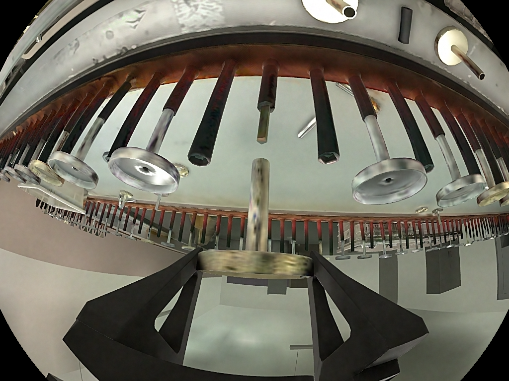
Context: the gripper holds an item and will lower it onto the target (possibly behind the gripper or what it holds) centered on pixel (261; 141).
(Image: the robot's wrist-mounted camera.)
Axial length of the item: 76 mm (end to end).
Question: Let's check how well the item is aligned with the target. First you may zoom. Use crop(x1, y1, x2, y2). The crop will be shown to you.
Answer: crop(220, 120, 320, 220)
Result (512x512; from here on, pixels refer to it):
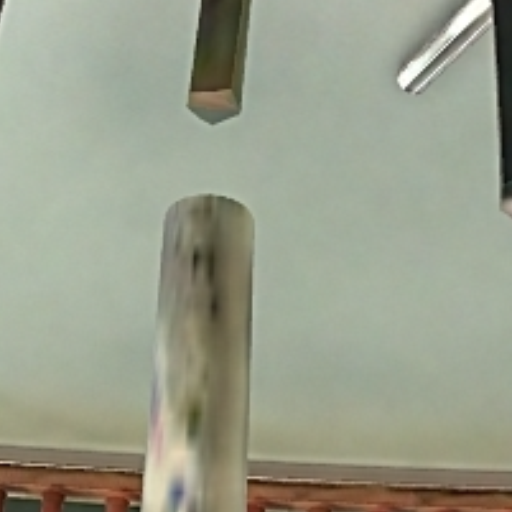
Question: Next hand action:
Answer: Tilt the item's back end 4° away from the camera, pivoting on its leading end. Move the item 1.8 mm away from the camera. Then push it straight on.
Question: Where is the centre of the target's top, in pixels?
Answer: (214, 108)
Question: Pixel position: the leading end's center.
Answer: (209, 221)
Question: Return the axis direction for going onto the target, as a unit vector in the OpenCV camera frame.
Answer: [0.08, -0.91, 0.41]
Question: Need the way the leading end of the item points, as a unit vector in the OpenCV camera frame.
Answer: [0.06, -0.88, 0.47]
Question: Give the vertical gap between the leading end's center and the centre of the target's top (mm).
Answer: 21.5 mm
